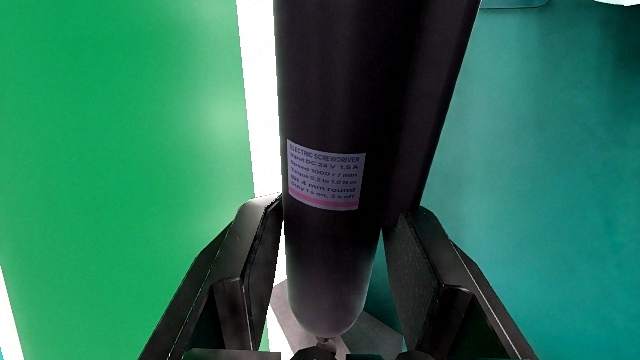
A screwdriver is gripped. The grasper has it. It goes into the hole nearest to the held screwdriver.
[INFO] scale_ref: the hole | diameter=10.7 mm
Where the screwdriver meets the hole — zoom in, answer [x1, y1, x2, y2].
[280, 260, 380, 360]
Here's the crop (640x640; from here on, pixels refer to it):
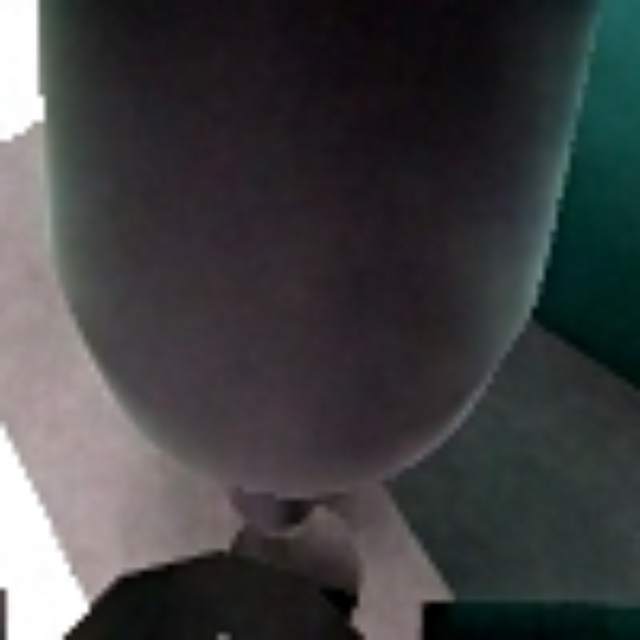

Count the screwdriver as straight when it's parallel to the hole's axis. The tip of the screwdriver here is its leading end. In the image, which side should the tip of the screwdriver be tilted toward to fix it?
Right

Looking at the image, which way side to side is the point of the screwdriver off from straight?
Left

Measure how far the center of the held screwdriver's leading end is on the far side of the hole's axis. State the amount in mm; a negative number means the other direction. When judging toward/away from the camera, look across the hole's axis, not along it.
6.7

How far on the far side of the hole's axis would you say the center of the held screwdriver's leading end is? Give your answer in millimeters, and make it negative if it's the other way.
6.7

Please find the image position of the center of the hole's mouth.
(293, 573)

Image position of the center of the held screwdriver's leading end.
(274, 476)

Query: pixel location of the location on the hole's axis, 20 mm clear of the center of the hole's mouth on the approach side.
(256, 460)

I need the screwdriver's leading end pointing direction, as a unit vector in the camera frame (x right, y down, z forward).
[-0.04, 0.83, 0.56]

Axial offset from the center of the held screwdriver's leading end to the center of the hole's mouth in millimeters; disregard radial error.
1.3 mm

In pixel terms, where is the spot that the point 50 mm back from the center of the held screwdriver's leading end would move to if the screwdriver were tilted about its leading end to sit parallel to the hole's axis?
(166, 130)

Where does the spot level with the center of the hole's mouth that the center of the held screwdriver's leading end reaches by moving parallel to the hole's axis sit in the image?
(276, 483)
